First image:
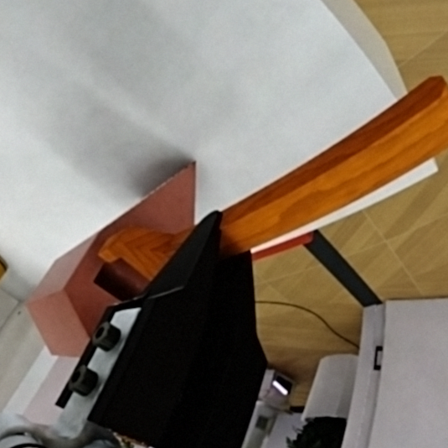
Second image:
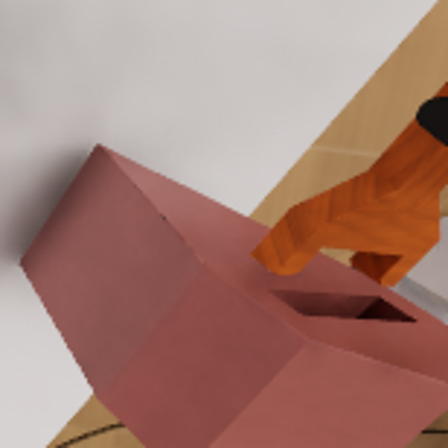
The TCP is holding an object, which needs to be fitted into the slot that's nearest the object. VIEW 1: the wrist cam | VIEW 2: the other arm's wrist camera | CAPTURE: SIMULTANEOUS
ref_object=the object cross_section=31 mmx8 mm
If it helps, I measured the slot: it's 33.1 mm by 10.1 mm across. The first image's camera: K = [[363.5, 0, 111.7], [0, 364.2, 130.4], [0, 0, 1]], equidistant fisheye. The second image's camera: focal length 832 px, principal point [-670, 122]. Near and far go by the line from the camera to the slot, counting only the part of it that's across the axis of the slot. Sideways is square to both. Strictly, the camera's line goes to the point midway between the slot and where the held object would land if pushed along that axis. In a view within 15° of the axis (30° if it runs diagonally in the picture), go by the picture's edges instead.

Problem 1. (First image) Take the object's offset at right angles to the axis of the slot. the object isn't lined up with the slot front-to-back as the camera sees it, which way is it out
forward, toward the camera

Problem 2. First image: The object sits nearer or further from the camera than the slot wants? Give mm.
Nearer, 1.0 mm.

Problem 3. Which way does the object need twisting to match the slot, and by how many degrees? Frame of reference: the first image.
Counterclockwise, 4°

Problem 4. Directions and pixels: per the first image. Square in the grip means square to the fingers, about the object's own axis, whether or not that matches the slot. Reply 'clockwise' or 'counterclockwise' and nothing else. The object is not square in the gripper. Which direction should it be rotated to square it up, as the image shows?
counterclockwise

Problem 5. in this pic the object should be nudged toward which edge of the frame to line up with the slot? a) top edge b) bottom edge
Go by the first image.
b

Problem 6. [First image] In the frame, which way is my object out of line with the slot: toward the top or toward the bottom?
top

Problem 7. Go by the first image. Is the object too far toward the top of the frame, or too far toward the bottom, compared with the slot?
Too far toward the top
